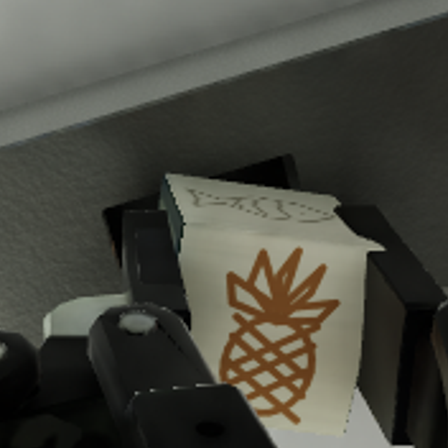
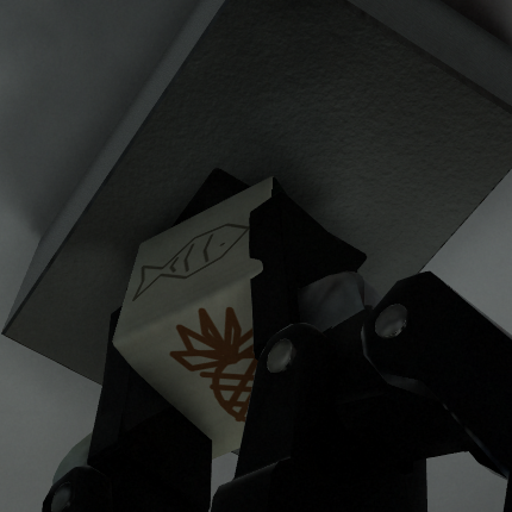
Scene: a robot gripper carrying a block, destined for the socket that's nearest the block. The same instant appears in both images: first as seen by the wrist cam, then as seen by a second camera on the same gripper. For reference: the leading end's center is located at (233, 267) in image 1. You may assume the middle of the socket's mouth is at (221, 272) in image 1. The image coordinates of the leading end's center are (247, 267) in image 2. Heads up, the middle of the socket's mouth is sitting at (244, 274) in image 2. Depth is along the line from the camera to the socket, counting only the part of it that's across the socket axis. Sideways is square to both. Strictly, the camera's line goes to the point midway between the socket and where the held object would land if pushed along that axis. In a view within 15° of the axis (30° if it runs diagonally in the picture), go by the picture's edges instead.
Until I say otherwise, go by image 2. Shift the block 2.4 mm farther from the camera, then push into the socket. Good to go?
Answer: No. Turn the block 25° counterclockwise, as seen from its tail end. Then make that move, and push it straight in.

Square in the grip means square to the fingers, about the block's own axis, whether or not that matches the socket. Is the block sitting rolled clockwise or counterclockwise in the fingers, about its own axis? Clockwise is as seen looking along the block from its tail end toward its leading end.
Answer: clockwise
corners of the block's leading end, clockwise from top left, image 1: (162, 171), (335, 195), (301, 357), (135, 337)
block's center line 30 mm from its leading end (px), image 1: (267, 331)
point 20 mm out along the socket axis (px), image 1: (240, 314)
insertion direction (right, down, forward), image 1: [-0.06, -0.28, 0.96]
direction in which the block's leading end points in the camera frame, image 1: [-0.06, -0.26, 0.96]
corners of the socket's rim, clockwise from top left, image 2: (215, 166), (369, 255), (270, 371), (123, 292)
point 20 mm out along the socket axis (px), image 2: (237, 339)
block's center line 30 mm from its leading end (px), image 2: (235, 368)
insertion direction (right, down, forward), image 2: [0.05, -0.48, 0.87]
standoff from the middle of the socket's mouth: 1.1 mm
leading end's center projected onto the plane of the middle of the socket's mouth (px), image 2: (248, 264)
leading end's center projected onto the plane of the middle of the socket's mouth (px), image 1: (232, 265)
